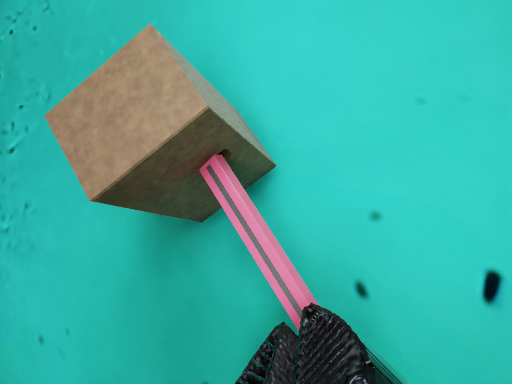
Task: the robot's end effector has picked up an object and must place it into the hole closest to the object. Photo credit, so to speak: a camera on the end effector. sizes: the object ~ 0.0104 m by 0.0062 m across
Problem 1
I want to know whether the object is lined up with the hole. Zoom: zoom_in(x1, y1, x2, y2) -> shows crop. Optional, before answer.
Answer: zoom_in(160, 130, 260, 230)
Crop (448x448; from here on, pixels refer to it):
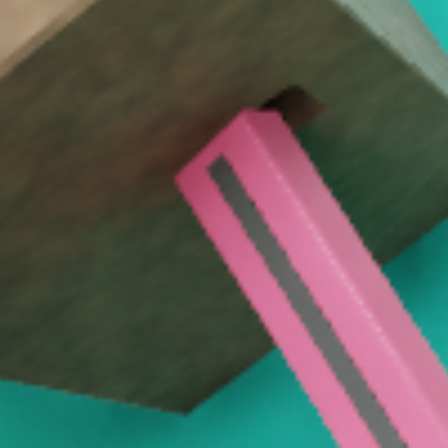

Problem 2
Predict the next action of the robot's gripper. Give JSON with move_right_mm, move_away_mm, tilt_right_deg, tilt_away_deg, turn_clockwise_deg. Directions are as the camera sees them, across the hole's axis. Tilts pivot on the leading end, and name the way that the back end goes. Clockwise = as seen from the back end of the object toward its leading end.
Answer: {"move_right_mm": 2.5, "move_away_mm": 4.7, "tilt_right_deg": 1, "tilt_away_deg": -1, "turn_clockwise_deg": 17}
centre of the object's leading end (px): [223, 145]
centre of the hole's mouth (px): [252, 139]
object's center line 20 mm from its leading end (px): [332, 316]
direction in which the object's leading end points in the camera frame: [-0.53, -0.80, 0.28]
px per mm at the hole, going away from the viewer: 4.1
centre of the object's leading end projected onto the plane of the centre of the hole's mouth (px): [219, 137]
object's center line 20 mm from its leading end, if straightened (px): [335, 313]
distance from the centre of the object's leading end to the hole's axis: 5.3 mm
